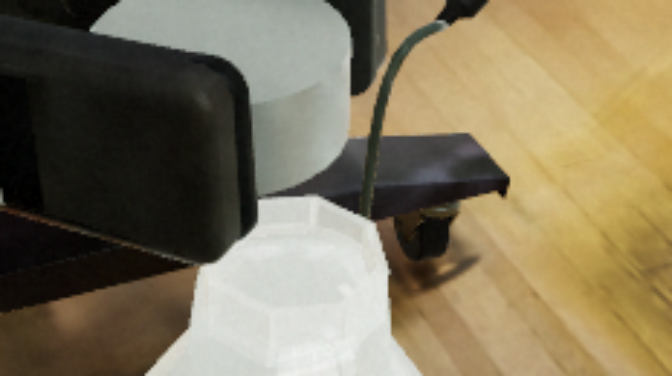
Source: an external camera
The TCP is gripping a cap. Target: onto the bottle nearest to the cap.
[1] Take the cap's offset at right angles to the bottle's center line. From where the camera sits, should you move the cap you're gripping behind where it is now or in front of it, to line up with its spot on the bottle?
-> Behind
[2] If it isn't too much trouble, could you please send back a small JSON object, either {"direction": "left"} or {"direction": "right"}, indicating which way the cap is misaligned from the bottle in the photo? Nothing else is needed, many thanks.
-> {"direction": "left"}
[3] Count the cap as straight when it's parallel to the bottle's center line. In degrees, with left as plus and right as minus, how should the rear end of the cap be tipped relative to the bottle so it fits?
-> -2°
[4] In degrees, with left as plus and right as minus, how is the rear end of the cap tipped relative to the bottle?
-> +2°
